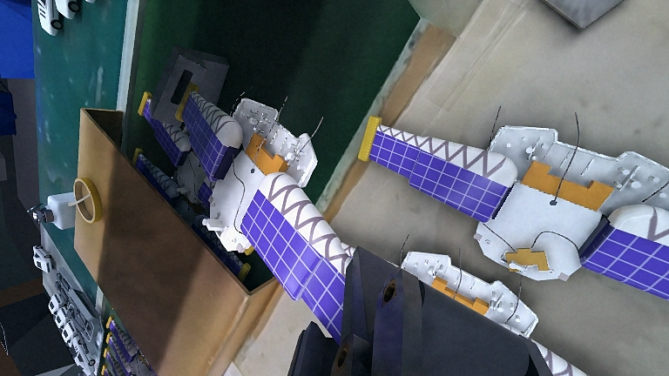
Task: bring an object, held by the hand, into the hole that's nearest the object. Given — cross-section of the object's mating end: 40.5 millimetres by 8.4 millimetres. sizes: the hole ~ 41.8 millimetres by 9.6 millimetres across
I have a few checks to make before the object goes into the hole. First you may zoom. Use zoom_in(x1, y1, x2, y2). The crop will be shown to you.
zoom_in(100, 40, 250, 190)
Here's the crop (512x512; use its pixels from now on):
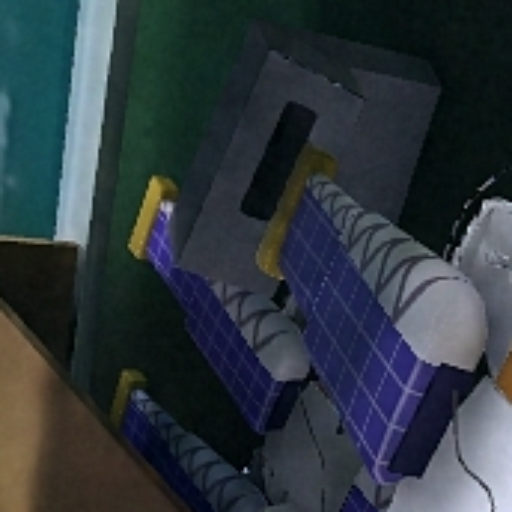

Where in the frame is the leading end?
(291, 206)

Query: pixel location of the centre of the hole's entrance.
(278, 163)

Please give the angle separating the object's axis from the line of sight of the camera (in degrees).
23°

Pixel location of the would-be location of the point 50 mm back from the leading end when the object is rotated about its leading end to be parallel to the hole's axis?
(324, 286)

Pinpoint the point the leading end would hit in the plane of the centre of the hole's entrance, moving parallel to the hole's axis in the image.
(273, 160)

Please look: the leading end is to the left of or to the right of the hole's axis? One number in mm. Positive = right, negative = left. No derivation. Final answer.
-1.1

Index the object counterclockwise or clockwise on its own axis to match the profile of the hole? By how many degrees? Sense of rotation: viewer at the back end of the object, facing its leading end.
Counterclockwise, 1°

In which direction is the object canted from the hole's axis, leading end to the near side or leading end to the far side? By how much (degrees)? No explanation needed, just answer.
Far side, 3°

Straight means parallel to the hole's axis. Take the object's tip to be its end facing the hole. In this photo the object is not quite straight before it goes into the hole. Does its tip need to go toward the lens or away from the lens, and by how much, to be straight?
Toward the lens, 3°

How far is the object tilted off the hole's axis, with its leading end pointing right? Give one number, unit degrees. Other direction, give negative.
-7
